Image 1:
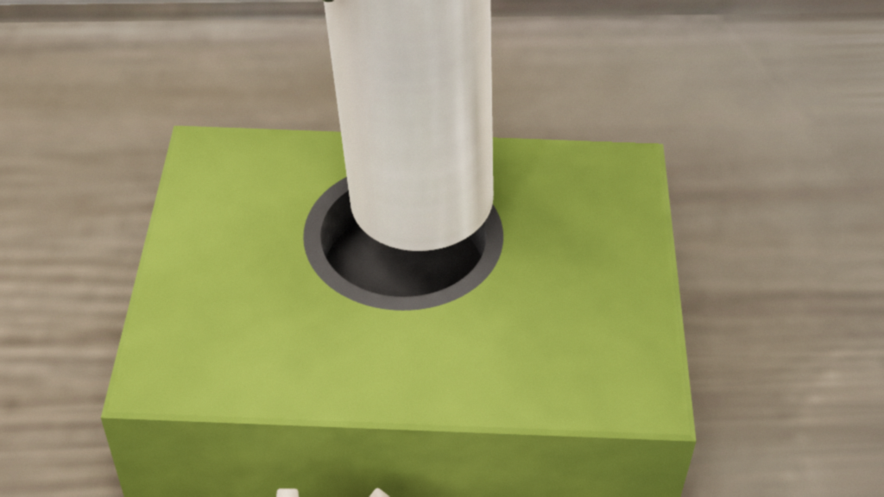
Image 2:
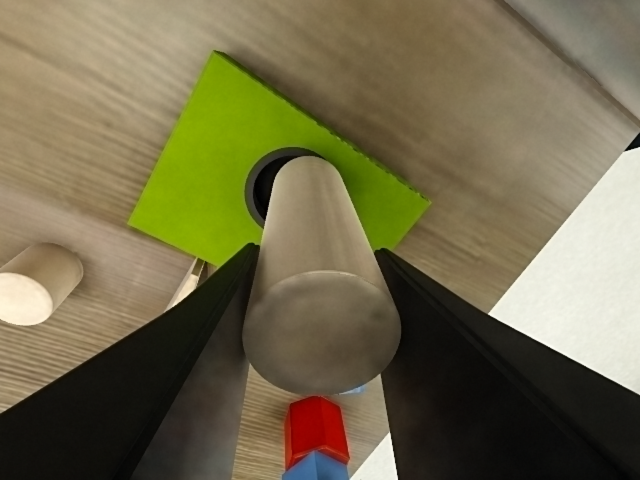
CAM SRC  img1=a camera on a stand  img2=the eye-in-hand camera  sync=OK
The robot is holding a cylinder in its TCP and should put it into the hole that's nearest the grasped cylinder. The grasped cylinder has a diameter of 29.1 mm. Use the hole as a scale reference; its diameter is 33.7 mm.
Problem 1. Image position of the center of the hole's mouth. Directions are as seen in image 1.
x=403, y=233

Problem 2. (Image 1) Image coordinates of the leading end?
x=421, y=197

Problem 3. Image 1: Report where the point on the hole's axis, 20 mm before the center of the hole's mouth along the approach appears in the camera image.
x=403, y=162

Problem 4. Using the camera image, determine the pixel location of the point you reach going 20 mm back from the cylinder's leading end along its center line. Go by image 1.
x=416, y=126

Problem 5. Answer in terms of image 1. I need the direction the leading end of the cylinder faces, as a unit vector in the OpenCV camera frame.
[0.04, 0.66, 0.75]

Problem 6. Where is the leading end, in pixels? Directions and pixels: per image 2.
x=308, y=191

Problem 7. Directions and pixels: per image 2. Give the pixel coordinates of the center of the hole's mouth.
x=293, y=195

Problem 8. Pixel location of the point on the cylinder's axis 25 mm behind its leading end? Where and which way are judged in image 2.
x=310, y=213

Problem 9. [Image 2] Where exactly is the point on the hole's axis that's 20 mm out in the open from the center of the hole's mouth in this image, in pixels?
x=295, y=213

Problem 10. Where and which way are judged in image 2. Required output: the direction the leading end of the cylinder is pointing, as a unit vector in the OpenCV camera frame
[-0.06, -0.43, 0.90]

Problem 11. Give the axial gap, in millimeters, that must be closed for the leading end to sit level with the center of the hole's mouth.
4 mm

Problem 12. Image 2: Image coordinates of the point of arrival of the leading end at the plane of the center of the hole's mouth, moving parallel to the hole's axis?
x=307, y=187

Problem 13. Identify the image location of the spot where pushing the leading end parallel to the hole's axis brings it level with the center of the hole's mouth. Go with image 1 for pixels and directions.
x=421, y=212

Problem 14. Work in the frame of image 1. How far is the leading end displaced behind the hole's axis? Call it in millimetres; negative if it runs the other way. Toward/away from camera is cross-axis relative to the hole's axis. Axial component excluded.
6

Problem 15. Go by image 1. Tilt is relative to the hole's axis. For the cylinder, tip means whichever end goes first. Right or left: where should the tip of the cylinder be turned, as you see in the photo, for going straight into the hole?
left

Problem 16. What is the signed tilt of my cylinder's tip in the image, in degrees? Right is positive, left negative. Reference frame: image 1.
3°

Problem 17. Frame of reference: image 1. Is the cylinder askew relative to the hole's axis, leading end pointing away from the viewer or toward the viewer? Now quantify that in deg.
1° away

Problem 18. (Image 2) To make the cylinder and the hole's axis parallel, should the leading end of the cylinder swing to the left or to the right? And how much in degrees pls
3° left

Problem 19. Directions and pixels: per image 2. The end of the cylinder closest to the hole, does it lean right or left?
It leans right.
